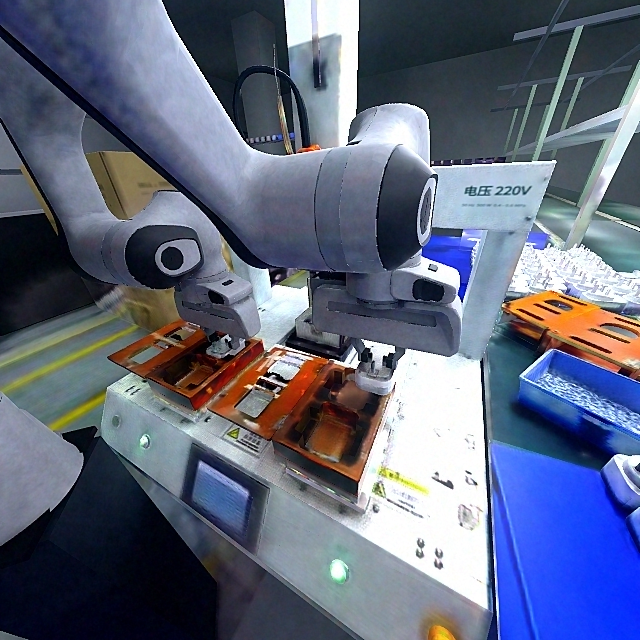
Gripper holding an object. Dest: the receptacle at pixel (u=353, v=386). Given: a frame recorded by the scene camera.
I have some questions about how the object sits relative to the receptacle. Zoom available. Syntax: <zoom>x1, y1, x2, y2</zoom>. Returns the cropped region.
<zoom>310, 290, 490, 470</zoom>
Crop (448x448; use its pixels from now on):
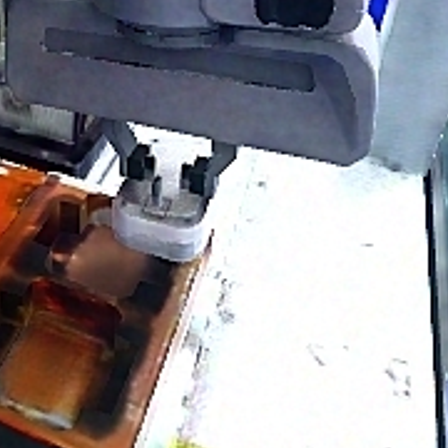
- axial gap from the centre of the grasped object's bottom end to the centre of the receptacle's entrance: 31.4 mm
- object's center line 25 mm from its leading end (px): (170, 183)
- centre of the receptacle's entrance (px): (108, 240)
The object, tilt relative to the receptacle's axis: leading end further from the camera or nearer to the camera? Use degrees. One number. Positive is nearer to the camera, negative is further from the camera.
-2
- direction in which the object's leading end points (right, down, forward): [0.11, 0.84, 0.53]
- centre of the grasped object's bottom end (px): (169, 213)
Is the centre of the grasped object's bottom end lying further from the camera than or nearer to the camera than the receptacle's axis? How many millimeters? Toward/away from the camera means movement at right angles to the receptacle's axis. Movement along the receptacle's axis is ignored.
Can't tell exactly from this view: somewhere between 6.0 mm nearer and 4.0 mm further. I'd look again from closer, or from another side.
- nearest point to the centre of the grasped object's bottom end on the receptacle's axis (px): (109, 205)
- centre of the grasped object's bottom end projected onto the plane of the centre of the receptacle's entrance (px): (166, 248)
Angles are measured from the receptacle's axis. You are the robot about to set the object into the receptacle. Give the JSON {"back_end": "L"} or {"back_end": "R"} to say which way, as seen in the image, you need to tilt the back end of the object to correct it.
{"back_end": "R"}
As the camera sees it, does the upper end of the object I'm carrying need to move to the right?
Yes
